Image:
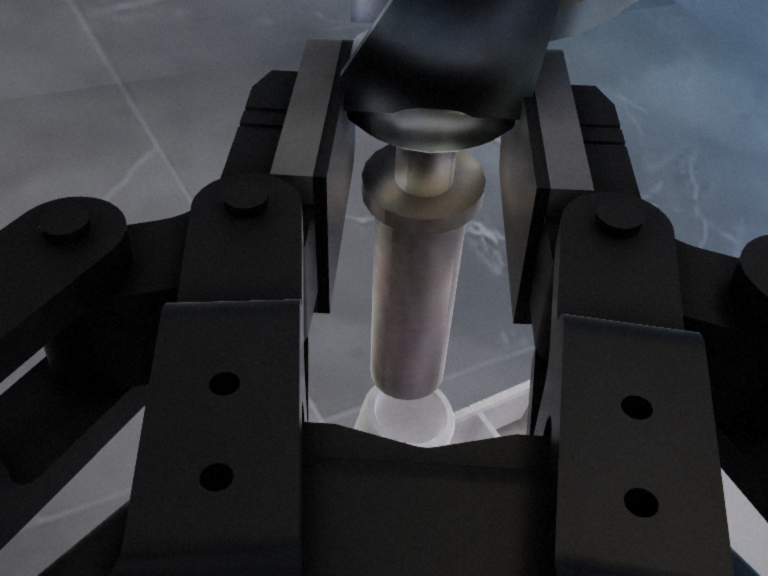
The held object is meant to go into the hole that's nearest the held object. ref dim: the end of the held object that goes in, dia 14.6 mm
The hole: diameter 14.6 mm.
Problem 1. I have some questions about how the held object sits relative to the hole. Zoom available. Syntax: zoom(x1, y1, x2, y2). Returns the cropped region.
zoom(270, 160, 630, 520)
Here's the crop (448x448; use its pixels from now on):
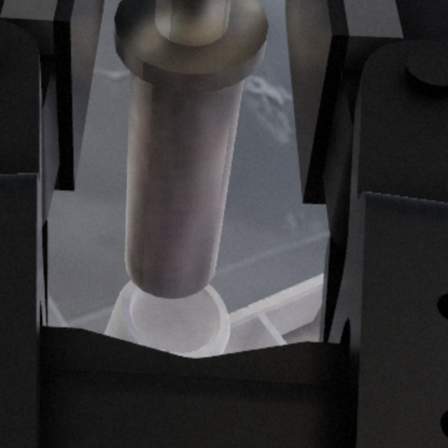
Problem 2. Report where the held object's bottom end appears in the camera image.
[169, 269]
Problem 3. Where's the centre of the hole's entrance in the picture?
[175, 312]
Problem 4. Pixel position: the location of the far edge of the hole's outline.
[188, 280]
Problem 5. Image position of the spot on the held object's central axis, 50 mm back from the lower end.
[196, 41]
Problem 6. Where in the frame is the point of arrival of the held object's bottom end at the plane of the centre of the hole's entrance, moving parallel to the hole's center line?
[152, 315]
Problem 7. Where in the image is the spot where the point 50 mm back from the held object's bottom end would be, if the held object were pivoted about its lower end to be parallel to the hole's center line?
[260, 36]
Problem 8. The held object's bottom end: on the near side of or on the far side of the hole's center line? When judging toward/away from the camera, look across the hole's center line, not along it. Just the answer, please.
near side
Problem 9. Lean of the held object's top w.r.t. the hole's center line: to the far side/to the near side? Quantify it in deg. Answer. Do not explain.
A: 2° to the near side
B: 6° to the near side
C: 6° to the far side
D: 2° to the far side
B
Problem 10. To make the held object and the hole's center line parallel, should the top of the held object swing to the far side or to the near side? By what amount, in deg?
far side, 6°
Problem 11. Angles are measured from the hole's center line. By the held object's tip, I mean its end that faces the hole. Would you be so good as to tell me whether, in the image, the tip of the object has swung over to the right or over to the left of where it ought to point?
It has swung 8° over to the right.
